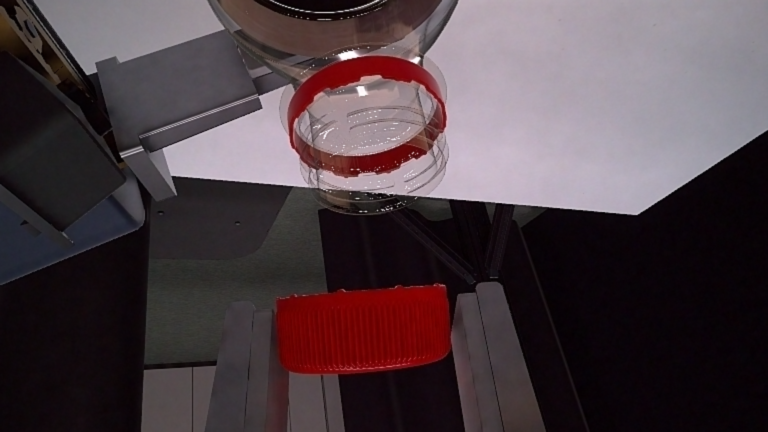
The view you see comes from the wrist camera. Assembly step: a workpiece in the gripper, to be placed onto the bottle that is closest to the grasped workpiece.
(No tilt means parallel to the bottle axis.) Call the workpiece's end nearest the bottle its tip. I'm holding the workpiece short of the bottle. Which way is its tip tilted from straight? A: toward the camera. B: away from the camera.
A
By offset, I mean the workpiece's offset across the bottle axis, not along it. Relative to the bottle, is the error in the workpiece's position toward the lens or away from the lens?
Away from the lens
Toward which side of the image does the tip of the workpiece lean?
Right
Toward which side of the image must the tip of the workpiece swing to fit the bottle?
Left
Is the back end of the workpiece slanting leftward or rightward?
It slants leftward.
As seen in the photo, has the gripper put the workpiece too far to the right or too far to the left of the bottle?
It has put it too far to the left.
